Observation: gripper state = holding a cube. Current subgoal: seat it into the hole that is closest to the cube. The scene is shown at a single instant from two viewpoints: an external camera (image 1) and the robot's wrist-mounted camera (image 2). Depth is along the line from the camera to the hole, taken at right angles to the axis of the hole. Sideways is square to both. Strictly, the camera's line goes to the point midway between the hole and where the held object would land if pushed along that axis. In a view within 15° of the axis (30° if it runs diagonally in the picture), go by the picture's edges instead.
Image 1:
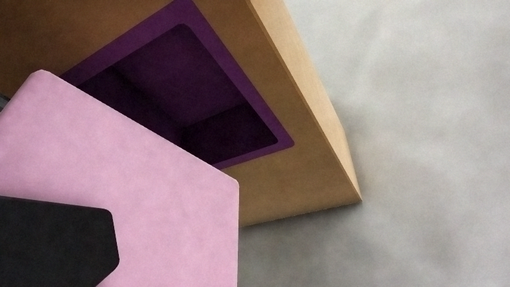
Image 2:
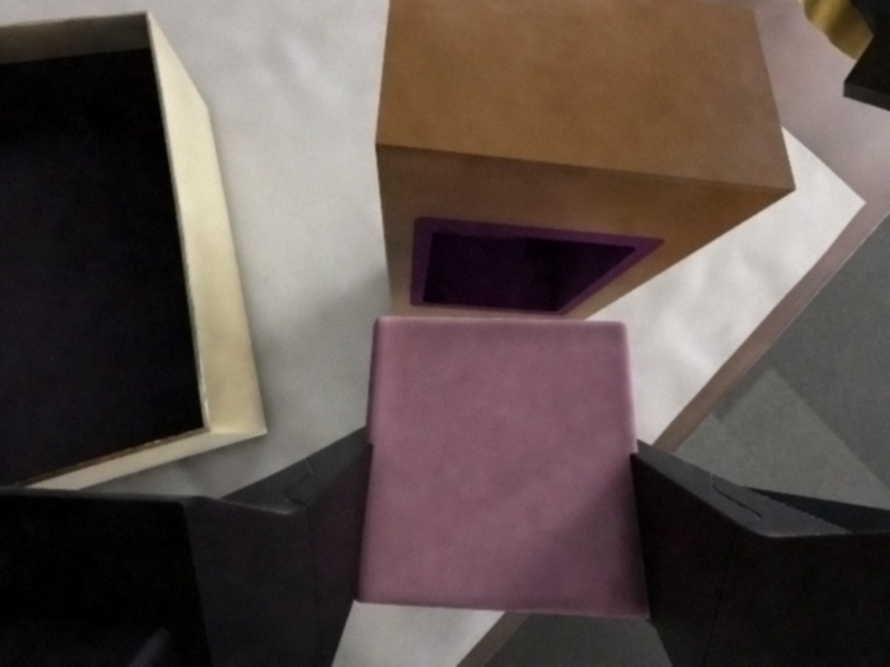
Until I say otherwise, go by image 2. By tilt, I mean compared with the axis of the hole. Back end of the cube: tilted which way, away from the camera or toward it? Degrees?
Away from the camera, 1.8°
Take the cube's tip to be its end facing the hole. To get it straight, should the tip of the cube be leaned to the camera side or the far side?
Lean it 1.8° to the far side.
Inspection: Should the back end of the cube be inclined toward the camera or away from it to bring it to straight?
The back end should be inclined 1.8° toward the camera.
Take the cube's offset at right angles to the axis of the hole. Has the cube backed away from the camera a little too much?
No
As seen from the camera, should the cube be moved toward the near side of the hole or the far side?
far
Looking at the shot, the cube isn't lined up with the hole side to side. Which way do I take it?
Right
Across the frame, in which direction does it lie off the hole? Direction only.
left
